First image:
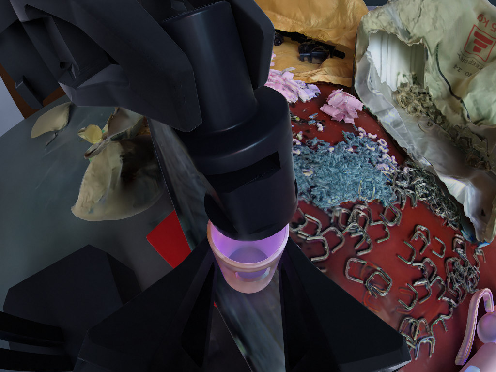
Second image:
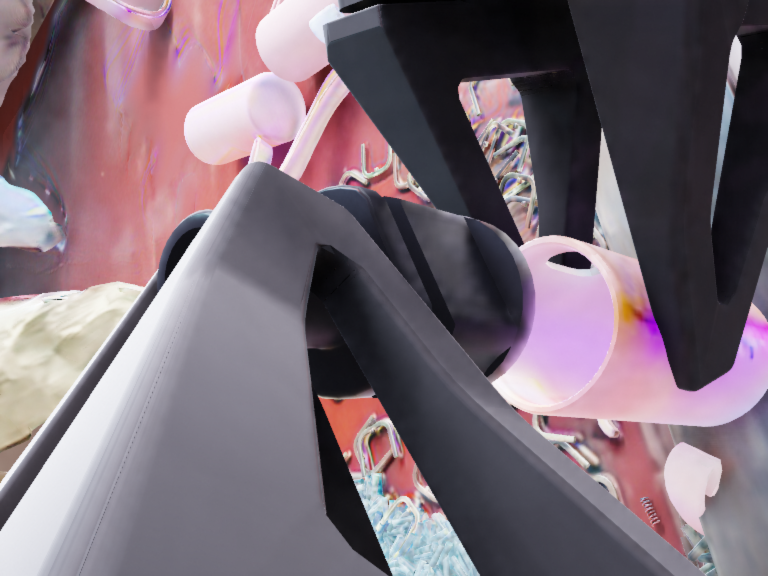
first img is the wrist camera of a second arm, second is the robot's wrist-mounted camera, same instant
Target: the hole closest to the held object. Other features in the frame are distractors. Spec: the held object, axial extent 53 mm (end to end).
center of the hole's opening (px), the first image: (248,227)
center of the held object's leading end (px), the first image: (252,201)
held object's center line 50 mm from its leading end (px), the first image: (191,26)
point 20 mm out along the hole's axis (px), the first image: (247,198)
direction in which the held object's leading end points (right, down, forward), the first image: [0.22, 0.63, 0.75]
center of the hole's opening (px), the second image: (541,323)
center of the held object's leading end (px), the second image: (459,304)
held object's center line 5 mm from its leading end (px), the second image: (442,302)
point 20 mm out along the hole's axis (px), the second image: (462,308)
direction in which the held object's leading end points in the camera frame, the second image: [0.60, 0.07, 0.79]
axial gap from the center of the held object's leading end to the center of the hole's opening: 19 mm
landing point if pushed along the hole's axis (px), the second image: (534,319)
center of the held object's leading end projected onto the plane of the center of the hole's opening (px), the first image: (252,228)

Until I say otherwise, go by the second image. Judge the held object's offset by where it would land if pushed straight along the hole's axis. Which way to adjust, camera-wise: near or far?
Near.

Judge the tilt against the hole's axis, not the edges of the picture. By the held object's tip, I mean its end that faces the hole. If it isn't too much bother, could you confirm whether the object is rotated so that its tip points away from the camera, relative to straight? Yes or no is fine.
Yes

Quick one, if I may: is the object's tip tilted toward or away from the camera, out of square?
Away

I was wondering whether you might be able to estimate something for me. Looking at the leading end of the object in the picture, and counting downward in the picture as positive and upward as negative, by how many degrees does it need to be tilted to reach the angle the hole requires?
+3°

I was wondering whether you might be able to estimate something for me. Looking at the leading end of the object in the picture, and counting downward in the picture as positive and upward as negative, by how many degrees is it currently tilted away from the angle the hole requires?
-3°

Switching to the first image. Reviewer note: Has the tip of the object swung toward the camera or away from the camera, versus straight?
The tip has swung 4° toward the camera.
